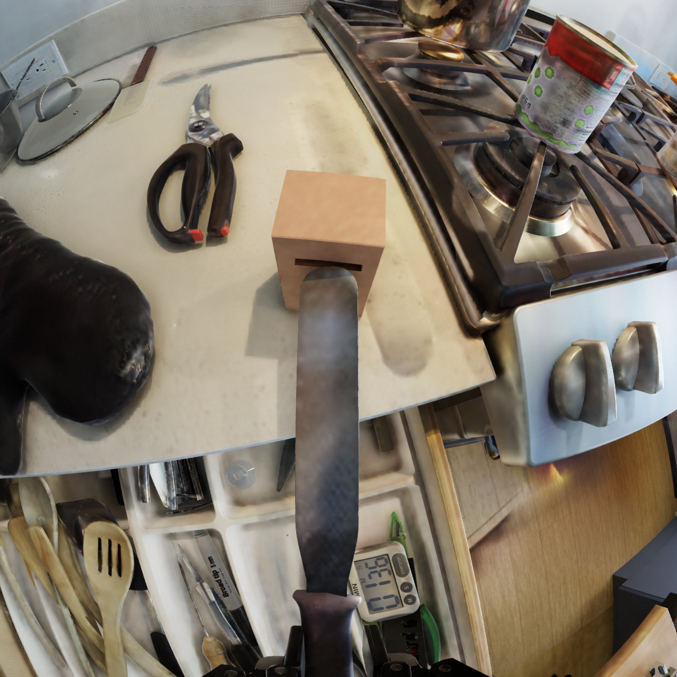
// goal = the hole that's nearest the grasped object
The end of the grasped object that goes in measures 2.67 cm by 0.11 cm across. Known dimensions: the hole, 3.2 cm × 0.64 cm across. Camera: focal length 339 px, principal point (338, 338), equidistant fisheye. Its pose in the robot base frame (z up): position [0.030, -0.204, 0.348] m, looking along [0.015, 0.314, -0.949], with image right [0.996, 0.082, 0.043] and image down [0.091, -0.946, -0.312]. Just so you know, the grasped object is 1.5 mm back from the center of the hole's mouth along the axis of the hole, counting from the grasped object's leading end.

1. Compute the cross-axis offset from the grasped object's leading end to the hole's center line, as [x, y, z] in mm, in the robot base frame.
[-0.1, 0.0, -0.5]
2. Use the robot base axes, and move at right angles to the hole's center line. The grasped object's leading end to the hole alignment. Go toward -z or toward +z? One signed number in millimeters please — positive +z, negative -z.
-0.5
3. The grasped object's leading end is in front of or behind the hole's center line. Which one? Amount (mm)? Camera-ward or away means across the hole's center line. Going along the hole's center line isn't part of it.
0.5 mm in front
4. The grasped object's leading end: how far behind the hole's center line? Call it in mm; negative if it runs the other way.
-0.5
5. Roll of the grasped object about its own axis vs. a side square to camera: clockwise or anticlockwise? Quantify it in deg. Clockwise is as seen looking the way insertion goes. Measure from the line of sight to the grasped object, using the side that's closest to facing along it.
12.6 deg anticlockwise
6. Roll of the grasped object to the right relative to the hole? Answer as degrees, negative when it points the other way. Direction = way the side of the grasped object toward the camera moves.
-14.1
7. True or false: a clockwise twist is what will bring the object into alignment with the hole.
True
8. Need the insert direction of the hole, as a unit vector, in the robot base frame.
[0.00, 1.00, 0.00]
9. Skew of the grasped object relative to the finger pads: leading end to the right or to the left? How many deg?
0.7 deg left
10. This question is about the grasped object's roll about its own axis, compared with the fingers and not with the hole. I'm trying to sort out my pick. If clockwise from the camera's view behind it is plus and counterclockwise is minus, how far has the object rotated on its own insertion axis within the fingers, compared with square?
-13.4°
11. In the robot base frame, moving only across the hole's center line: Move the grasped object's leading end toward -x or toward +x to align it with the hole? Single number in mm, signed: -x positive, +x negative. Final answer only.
0.1
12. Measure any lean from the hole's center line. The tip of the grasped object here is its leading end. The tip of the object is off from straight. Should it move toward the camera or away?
away
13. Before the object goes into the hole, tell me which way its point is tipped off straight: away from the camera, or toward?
Toward
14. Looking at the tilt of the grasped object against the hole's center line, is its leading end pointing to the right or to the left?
Left
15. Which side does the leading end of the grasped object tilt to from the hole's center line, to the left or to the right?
Left
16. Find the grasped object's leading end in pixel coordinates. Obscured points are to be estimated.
(328, 266)
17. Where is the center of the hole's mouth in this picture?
(328, 264)
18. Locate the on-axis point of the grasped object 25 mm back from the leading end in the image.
(327, 319)
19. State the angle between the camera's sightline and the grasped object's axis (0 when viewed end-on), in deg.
67.6
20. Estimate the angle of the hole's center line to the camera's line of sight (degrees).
59.4
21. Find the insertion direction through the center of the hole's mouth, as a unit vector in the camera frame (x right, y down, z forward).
[0.08, -0.95, 0.31]
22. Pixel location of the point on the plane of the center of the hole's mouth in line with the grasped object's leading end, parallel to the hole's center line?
(328, 264)
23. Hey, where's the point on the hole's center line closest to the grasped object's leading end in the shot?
(327, 267)
